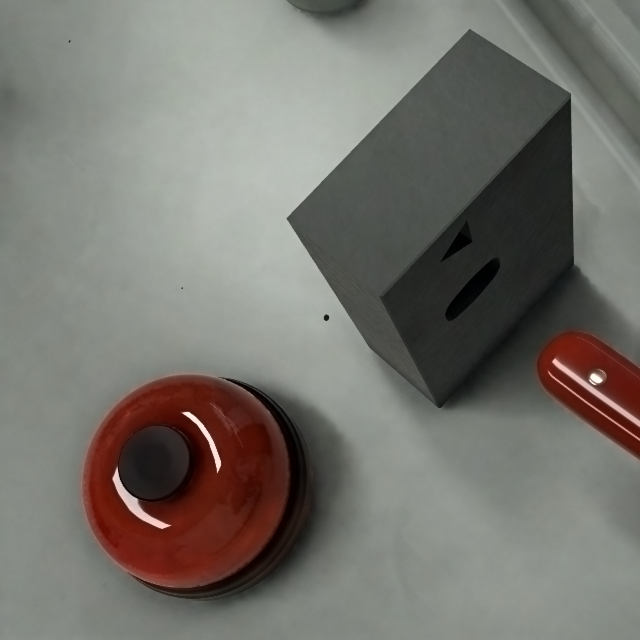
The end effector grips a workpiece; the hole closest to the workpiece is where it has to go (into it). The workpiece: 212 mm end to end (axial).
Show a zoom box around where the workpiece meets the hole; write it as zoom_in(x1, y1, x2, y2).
zoom_in(340, 200, 640, 500)
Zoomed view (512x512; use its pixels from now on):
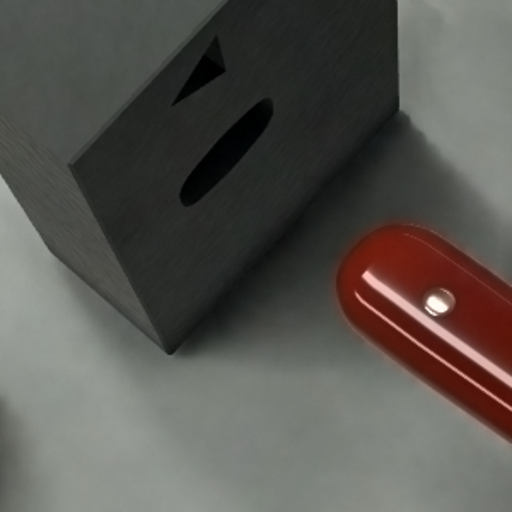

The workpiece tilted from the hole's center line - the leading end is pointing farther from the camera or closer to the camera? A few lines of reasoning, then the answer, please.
If it were straight, the workpiece would be seen about 77° from end-on
It's seen about 68° from end-on
Its rear end leans 77 - 68 = 9° closer to the camera, so its leading end points farther from the camera
=> farther

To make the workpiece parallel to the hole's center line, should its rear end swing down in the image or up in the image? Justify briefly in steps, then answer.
Leading end at x=352, y=251
20 mm back along its center line: x=459, y=329
If it were straight, that would be at x=460, y=336
The difference has a component of 5.5 px up in the image
At about 6.99 px/mm, that's 5.5 / 6.99 = 0.8 mm
Its rear end leans asin(0.8 / 20) = 2° that way, so its leading end points down in the image
=> down

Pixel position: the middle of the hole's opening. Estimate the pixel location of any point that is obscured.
x=227, y=153

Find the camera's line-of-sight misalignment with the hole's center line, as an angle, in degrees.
72 deg

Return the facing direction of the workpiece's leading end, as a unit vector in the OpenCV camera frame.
[-0.63, -0.54, 0.56]

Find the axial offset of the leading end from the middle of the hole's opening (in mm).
25.1 mm

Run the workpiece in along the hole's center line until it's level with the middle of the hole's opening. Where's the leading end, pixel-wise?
x=227, y=153
